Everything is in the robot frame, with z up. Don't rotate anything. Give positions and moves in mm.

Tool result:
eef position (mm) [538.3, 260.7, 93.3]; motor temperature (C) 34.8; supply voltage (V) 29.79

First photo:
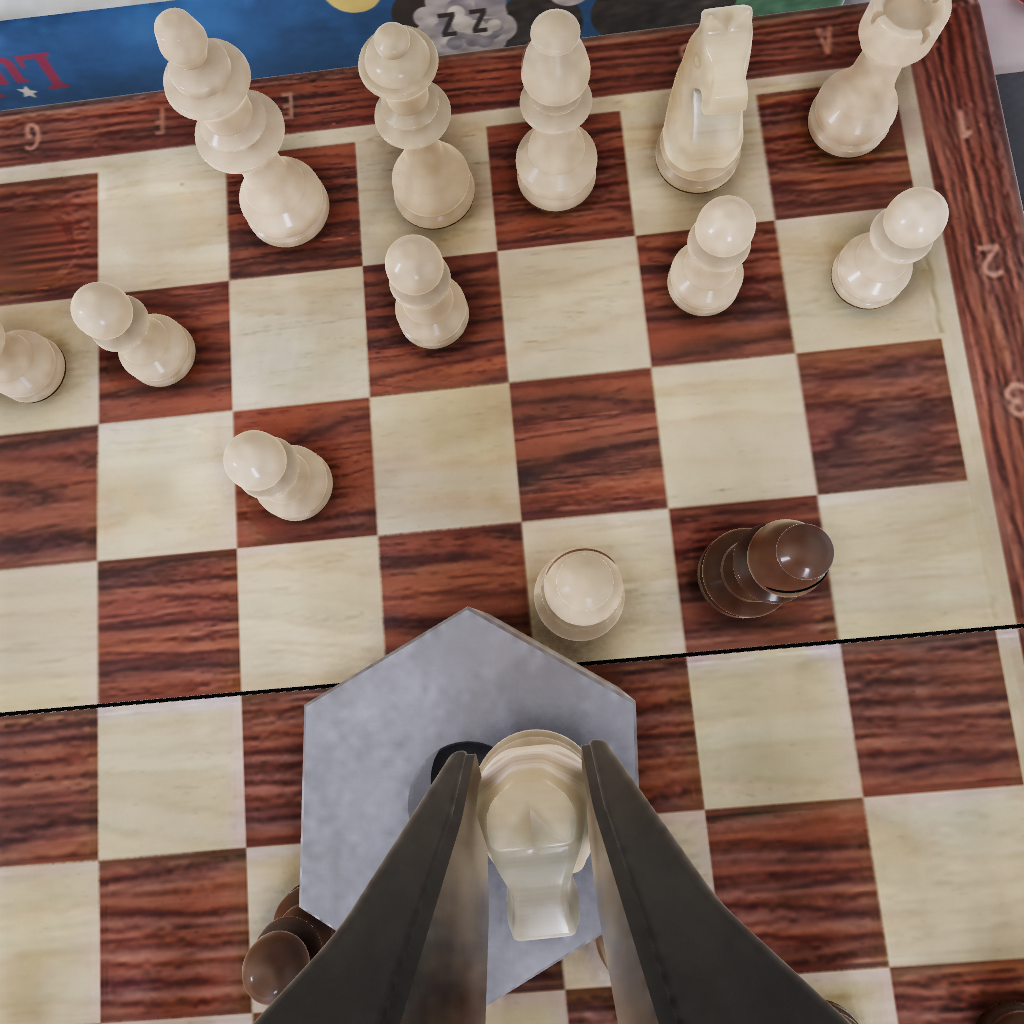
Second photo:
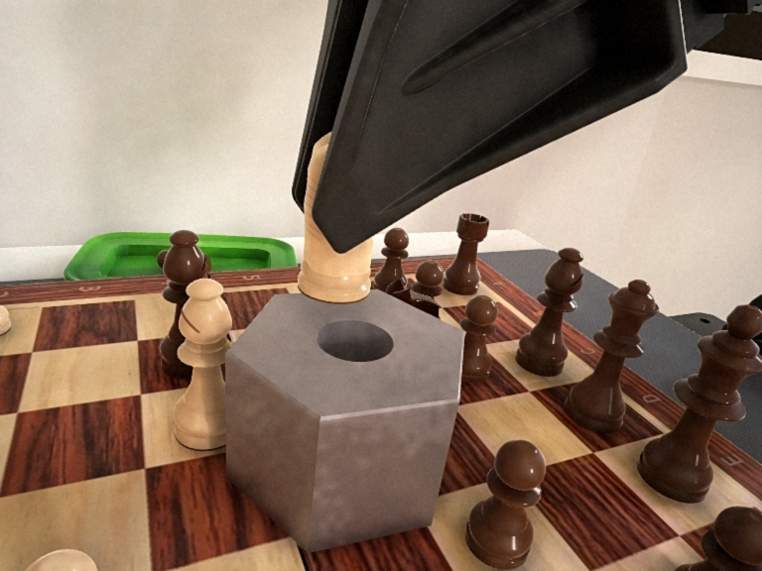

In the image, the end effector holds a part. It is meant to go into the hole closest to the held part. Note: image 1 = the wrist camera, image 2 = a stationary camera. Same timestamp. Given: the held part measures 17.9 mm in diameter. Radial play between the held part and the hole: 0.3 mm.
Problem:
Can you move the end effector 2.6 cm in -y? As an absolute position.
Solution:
[538.3, 234.7, 93.3]
